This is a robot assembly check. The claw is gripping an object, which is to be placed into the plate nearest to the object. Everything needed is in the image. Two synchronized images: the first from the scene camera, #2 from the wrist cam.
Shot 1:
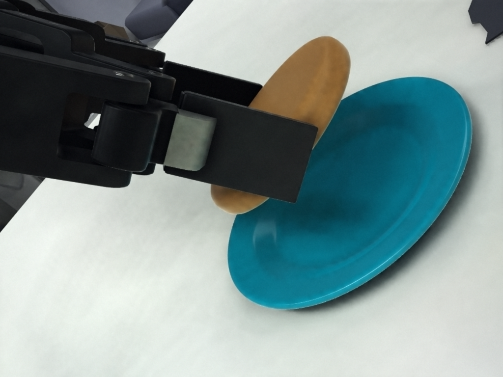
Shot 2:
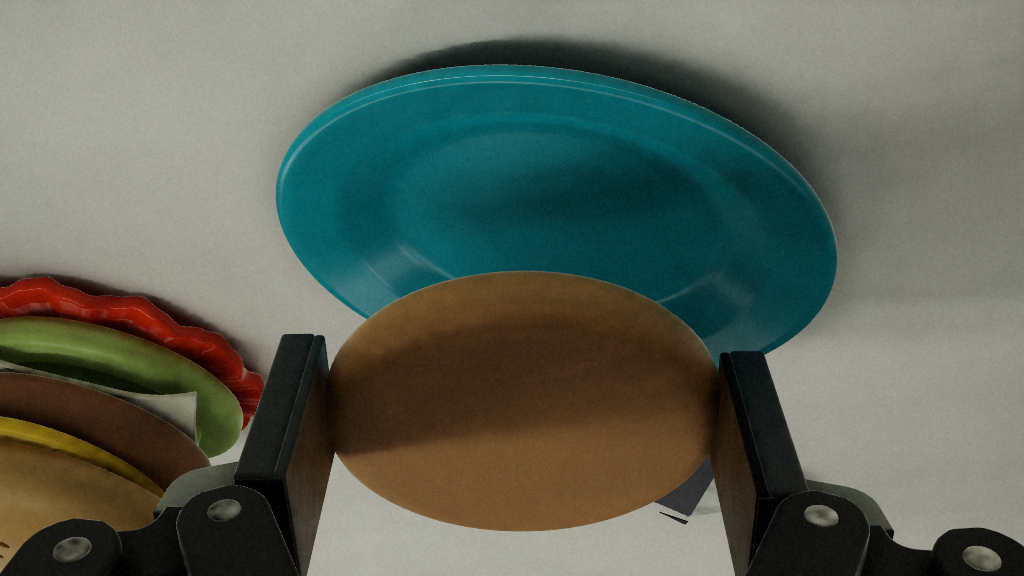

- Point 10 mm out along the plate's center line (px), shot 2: (538, 308)
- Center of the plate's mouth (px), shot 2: (546, 260)
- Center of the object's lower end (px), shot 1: (288, 133)

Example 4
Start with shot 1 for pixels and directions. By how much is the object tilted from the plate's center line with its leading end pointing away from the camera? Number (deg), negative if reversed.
-8.8

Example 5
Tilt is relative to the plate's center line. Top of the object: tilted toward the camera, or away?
Away
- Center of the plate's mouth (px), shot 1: (335, 182)
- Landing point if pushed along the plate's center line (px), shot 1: (335, 182)

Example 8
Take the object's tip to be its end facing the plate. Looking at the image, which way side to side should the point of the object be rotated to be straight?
Left

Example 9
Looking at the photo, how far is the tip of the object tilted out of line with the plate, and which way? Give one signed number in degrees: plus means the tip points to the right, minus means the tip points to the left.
11.0°
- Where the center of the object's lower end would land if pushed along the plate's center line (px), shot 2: (544, 260)
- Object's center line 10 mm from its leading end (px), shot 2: (523, 440)

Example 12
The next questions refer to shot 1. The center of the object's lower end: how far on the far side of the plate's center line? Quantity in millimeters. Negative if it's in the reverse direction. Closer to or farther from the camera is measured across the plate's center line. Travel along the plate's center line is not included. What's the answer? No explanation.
-0.4
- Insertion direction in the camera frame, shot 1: [0.65, 0.62, 0.44]
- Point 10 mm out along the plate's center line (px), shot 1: (317, 164)
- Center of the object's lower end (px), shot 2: (522, 390)

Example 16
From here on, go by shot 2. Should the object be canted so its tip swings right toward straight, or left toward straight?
Right

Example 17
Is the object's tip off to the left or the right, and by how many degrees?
The left, 8.1°
